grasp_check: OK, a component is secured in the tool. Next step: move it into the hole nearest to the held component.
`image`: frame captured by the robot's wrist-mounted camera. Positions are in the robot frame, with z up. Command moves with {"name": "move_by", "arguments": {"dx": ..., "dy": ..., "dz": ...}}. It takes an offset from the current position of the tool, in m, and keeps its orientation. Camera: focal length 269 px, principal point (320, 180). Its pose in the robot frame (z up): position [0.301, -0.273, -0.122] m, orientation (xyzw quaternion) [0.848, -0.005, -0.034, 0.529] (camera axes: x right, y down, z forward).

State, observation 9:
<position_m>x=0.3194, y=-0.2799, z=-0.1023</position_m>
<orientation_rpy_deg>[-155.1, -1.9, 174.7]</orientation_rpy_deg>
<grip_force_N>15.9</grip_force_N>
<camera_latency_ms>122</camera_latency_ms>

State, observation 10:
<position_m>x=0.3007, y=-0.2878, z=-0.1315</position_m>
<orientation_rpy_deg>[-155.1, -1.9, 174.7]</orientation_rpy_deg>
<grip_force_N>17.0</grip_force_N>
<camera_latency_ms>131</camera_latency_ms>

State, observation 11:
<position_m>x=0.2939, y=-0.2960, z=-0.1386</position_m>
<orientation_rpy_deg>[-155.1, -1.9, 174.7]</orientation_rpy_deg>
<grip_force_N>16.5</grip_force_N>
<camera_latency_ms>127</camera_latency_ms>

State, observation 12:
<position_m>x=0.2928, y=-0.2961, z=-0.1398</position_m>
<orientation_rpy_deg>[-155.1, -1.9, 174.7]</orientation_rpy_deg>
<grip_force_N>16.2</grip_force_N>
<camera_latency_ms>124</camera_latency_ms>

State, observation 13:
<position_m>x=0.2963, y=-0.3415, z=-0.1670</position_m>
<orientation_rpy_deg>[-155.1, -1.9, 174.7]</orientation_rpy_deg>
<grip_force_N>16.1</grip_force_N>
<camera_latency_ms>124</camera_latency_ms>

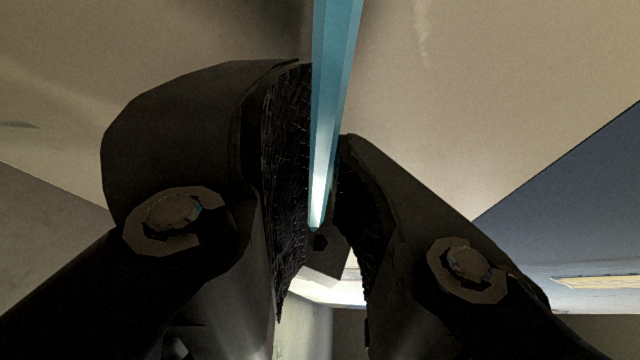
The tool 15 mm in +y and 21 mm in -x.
{"name": "move_by", "arguments": {"dx": -0.0210, "dy": 0.0150, "dz": 0.0000}}

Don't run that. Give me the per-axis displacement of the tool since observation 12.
x=0.0035, y=-0.0454, z=-0.0272

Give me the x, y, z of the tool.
x=0.2963, y=-0.3415, z=-0.1670

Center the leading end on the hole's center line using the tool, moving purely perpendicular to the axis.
{"name": "move_by", "arguments": {"dx": 0.0029, "dy": -0.0003, "dz": 0.0046}}

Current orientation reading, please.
[-155.1, -1.9, 174.7]
